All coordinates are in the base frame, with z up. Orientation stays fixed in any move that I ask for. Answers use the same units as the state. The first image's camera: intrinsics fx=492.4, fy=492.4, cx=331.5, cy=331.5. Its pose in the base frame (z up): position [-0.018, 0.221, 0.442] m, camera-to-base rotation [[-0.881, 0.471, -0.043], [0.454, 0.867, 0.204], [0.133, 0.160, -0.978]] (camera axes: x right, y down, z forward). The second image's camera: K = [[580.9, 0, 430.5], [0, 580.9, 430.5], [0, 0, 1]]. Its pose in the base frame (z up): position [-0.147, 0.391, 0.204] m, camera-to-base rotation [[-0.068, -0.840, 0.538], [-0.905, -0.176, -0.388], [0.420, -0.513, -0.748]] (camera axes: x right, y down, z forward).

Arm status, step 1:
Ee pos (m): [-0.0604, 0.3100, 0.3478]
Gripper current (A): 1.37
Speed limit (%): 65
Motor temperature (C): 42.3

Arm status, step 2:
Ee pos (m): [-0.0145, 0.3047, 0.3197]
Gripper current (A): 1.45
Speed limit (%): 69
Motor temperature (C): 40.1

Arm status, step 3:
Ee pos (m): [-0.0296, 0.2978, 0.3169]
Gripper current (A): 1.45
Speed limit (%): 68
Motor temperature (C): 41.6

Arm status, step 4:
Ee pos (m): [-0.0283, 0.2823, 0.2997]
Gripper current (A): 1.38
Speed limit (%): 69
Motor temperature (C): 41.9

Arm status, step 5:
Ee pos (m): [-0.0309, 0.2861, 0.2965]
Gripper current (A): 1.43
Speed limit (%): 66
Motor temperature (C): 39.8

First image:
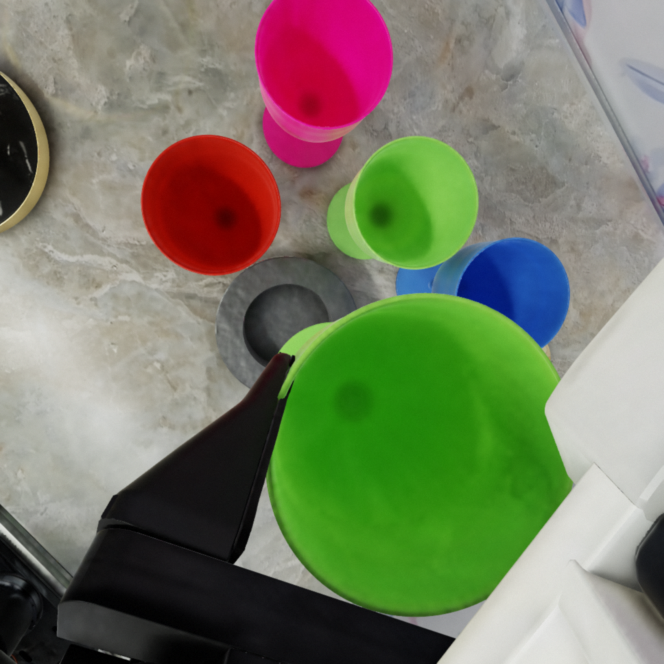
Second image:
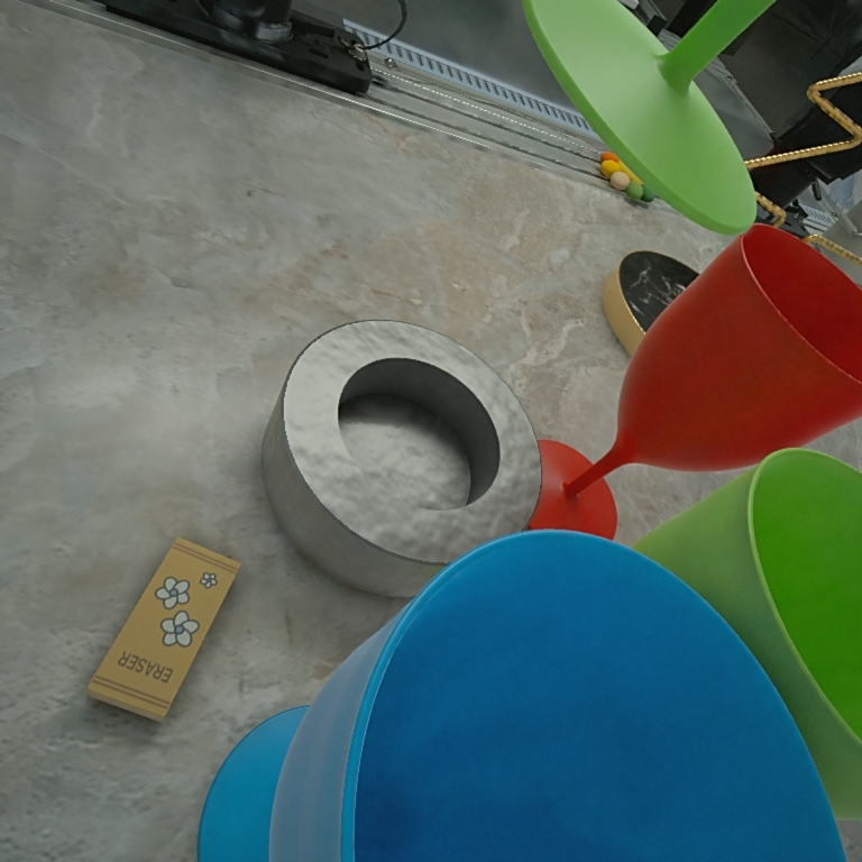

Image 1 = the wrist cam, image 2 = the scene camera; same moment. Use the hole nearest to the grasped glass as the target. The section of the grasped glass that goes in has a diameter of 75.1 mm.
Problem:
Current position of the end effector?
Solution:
[-0.0309, 0.2861, 0.2965]
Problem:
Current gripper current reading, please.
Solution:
1.43 A
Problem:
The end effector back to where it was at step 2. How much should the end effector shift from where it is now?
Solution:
[0.0164, 0.0186, 0.0232]
